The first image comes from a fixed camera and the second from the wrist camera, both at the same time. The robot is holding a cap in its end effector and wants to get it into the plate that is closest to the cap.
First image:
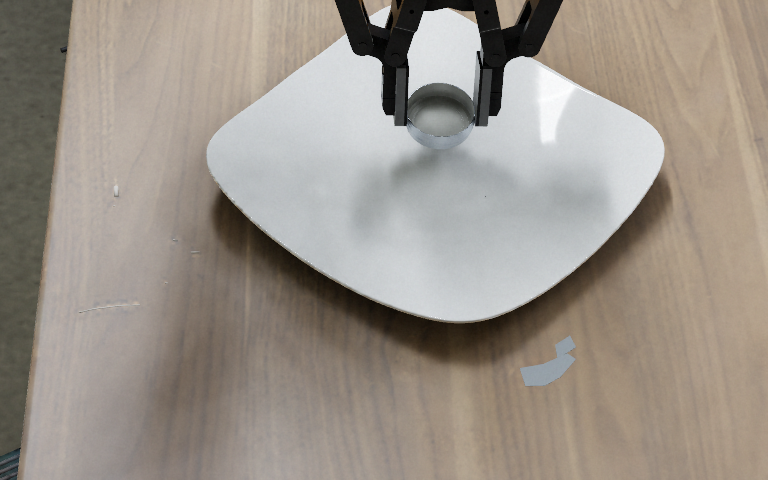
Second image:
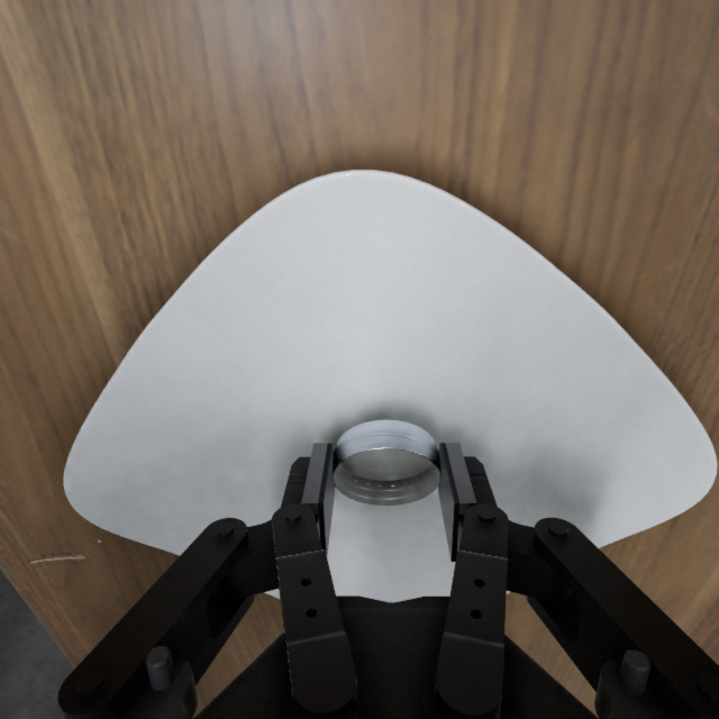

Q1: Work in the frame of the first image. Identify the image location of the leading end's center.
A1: [438, 124]
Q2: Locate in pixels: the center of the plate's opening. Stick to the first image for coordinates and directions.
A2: [438, 159]
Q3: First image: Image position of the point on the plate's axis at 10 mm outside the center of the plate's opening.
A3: [439, 146]
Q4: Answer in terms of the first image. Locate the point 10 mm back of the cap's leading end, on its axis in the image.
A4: [440, 112]
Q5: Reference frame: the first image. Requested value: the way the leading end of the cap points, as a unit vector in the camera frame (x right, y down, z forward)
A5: [-0.05, 0.57, 0.82]
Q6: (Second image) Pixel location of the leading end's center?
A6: [385, 448]
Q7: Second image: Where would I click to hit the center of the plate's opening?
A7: [382, 471]
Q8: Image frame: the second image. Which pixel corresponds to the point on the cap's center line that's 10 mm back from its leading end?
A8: [386, 471]
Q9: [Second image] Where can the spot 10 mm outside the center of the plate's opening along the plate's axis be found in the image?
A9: [383, 490]
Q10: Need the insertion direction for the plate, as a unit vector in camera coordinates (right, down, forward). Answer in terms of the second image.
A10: [0.03, -0.61, 0.79]
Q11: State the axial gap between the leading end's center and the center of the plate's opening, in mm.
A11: 7.2 mm
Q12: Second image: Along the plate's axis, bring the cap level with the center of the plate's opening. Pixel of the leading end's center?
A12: [385, 434]
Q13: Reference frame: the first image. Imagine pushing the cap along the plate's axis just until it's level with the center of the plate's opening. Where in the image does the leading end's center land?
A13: [438, 133]
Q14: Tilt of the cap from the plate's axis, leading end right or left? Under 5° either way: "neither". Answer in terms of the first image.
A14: neither
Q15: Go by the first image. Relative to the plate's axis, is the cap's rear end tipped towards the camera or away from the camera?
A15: towards
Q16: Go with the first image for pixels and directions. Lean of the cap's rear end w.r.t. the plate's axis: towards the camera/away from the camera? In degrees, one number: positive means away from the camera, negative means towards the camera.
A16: -9
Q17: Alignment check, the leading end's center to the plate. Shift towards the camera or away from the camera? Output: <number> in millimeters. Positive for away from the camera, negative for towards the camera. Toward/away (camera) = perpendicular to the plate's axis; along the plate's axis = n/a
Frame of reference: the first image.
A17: -20.9
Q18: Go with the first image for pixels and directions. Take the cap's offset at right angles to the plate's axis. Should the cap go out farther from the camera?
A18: No
